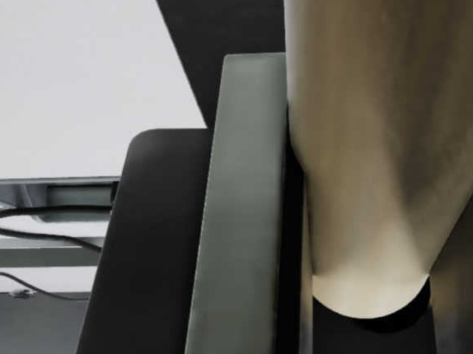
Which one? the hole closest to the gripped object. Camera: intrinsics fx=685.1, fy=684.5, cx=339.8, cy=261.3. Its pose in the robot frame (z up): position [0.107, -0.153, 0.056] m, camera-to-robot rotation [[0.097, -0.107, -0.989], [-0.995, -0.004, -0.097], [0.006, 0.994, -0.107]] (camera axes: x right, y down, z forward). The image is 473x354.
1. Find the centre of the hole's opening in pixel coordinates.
(383, 278)
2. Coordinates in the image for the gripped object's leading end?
(364, 252)
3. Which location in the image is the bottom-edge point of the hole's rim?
(383, 333)
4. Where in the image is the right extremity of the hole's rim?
(438, 277)
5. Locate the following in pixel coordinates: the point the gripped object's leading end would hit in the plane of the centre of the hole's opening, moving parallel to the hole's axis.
(372, 271)
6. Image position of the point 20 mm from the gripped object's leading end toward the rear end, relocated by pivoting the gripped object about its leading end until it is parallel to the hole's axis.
(352, 222)
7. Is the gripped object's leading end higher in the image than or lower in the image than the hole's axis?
higher
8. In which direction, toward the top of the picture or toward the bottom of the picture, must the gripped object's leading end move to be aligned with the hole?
down
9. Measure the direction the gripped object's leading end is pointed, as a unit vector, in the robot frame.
[-0.98, -0.07, 0.17]
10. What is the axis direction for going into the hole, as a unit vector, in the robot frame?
[-0.98, -0.18, 0.00]
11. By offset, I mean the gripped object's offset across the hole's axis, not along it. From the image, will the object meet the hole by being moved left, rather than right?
No
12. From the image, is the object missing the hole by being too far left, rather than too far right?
Yes
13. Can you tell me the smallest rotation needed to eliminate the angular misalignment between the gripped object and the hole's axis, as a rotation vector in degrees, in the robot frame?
[2, -10, 6]
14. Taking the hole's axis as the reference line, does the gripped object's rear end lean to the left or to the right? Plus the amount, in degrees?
6.4 degrees right
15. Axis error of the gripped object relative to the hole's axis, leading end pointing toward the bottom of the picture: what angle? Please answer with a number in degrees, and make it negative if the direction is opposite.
9.7
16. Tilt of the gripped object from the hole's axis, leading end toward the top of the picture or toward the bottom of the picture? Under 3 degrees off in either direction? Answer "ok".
down
